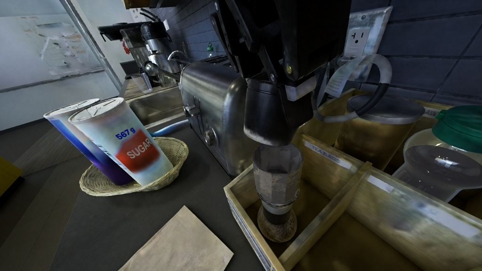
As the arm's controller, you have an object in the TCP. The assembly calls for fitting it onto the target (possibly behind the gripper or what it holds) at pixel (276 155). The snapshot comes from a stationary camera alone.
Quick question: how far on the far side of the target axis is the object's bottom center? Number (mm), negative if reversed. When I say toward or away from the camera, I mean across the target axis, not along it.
16.3

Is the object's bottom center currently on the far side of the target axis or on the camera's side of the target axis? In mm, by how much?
16.3 mm to the far side

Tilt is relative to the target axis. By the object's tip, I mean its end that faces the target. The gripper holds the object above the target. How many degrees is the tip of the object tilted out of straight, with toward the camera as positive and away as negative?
+16°

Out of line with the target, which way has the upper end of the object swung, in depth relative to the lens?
Away from the lens

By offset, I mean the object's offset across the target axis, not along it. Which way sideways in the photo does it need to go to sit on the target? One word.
right

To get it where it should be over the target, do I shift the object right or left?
right

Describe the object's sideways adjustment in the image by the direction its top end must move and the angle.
Left, 16°

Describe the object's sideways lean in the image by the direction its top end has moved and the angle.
Right, 16°

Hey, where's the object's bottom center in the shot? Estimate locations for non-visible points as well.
(266, 135)

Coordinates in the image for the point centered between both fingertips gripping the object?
(281, 115)

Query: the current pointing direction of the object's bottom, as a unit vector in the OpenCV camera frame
[-0.18, 0.91, 0.38]

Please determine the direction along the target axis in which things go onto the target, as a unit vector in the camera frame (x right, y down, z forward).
[0.14, 0.80, 0.58]

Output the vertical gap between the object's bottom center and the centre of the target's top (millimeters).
12.5

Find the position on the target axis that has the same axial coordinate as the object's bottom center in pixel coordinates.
(276, 145)

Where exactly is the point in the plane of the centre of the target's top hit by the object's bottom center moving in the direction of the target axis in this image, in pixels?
(267, 144)
